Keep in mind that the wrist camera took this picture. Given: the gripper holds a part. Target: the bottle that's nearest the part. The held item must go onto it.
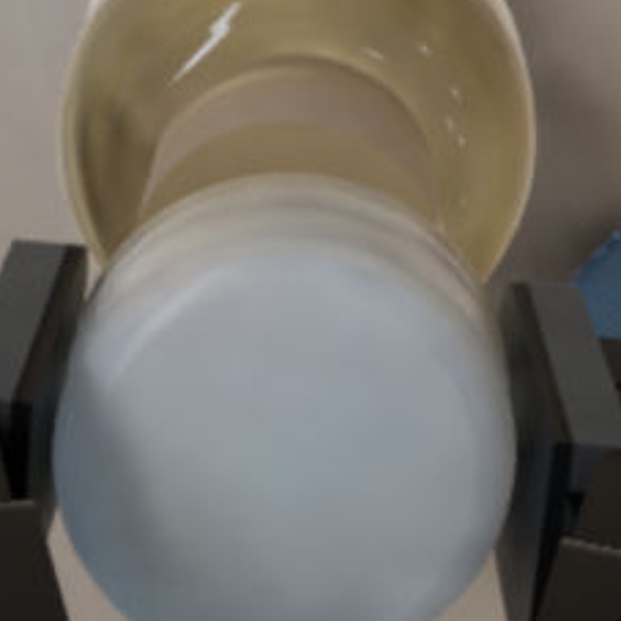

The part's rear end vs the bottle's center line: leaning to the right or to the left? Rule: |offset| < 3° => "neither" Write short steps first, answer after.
Leading end at (288, 383)
20 mm back along its center line: (285, 468)
If it were straight, that would be at (281, 487)
The difference has a component of 2.1 px to the right
At about 11.84 px/mm, that's 2.1 / 11.84 = 0.2 mm
Its rear end leans asin(0.2 / 20) = 1° that way, so its leading end points to the left
=> neither

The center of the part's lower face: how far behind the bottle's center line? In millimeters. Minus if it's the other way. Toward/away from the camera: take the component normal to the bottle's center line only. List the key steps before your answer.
Leading end at (288, 383), bottle at (288, 271)
Gap along the axis ≈ 34.7 mm
Pushed straight on, it lands at (297, 245)
Its miss has a component of 26.9 px toward the viewer
Scale that way ≈ 8.41 px/mm
Offset = 26.9 / 8.41 = 3.2 mm
=> -3.2

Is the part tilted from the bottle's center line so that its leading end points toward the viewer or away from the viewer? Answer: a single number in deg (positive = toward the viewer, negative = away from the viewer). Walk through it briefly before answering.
If it were straight, the part would be seen about 26° from end-on
It's seen about 21° from end-on
Its rear end leans 26 - 21 = 5° toward the viewer, so its leading end points away from the viewer
=> -5

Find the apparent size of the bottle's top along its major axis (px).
318 px

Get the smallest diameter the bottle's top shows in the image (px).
294 px

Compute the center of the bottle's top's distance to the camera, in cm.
22.7 cm

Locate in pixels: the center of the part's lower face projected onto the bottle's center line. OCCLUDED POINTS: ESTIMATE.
(277, 414)
